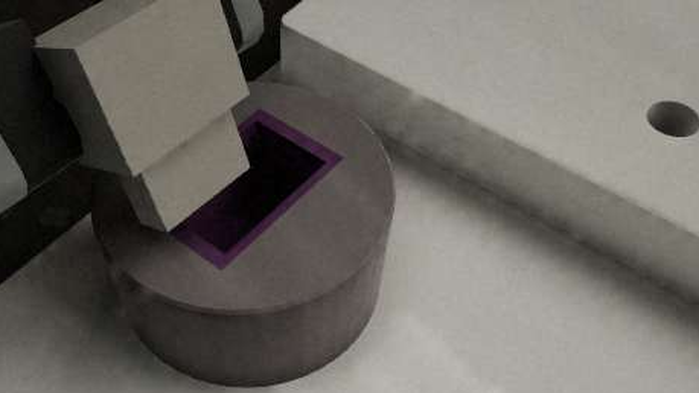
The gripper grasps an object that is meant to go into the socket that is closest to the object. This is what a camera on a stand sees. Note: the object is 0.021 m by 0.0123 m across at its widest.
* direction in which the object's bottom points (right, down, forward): [0.29, 0.73, 0.62]
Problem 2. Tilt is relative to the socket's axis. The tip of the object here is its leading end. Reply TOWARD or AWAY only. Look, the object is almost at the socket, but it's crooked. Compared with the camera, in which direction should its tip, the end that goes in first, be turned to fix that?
AWAY
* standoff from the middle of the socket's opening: 7.1 mm
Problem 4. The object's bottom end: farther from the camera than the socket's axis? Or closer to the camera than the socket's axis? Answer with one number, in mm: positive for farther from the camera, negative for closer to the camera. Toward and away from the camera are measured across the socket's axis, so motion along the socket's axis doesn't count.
-7.4
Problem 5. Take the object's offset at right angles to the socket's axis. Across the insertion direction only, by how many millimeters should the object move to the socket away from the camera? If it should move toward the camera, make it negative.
+7.4 mm
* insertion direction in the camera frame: [0.04, 0.51, 0.86]
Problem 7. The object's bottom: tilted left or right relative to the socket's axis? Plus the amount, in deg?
right, 11.7 degrees
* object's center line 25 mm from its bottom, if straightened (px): (162,40)
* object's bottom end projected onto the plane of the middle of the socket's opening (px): (198,226)
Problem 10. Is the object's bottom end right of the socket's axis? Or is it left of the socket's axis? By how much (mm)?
left, 7.5 mm
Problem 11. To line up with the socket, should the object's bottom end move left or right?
right
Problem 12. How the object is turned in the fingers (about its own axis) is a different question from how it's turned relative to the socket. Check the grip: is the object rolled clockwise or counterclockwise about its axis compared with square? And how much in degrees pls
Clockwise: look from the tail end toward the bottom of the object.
clockwise, 0.5 degrees
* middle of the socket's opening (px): (241,183)
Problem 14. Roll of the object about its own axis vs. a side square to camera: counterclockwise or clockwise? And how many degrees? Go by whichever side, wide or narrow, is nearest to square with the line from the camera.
counterclockwise, 31.5 degrees
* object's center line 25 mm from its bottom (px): (118,14)
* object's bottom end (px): (192,194)
